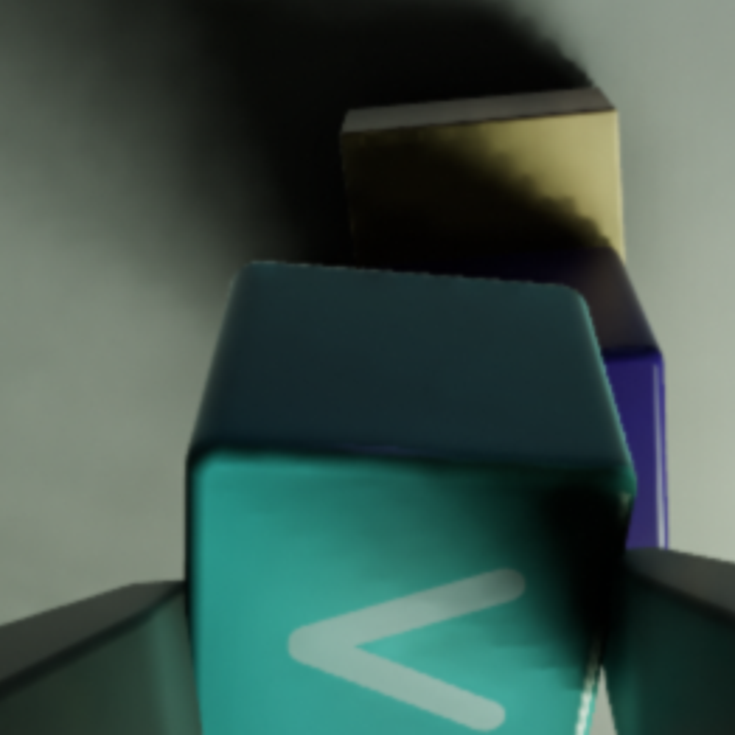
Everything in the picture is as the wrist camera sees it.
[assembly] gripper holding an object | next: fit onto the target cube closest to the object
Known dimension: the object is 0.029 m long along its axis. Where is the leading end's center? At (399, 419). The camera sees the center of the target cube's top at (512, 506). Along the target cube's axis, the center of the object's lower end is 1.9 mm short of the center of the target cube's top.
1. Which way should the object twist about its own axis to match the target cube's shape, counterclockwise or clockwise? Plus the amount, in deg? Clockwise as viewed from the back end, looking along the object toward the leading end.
11° counterclockwise
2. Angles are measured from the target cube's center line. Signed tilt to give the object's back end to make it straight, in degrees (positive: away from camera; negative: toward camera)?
-4°
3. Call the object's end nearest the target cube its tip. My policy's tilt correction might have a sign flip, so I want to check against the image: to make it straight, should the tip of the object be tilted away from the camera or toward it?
The tip should be tilted away from the camera.
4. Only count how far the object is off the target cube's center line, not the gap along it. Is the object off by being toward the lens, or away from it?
Toward the lens, 10.5 mm.
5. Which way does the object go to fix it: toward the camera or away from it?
Away from the camera, 10.5 mm.
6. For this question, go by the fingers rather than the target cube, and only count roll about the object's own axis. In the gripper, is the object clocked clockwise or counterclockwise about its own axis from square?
clockwise
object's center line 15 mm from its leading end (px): (400, 518)
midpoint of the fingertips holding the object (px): (422, 612)
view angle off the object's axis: 31°
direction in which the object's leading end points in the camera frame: [-0.09, -0.47, 0.88]
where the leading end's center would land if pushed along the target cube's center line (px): (399, 410)
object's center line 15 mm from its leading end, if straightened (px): (397, 505)
